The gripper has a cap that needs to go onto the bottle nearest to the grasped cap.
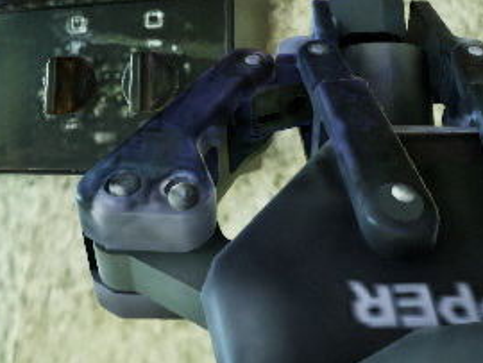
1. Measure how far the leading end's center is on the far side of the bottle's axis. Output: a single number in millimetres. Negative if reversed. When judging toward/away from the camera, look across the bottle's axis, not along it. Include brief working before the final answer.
Leading end at (378, 55), bottle at (368, 43)
Gap along the axis ≈ 3.5 mm
Pushed straight on, it lands at (378, 45)
Its miss has a component of 2.9 px farther from the camera
Scale that way ≈ 0.85 px/mm
Offset = 2.9 / 0.85 = 3.4 mm
Final answer: 3.4

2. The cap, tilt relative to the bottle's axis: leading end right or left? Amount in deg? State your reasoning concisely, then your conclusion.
Leading end at (378, 55)
10 mm back along its center line: (380, 85)
If it were straight, that would be at (380, 85)
The difference has a component of 0.2 px left
At about 3.05 px/mm, that's 0.2 / 3.05 = 0.1 mm
Its tail end leans asin(0.1 / 10) = 1° that way, so its leading end points right
Final answer: Right, 1°

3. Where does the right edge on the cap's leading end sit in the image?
(427, 54)

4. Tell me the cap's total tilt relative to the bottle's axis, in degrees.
0°
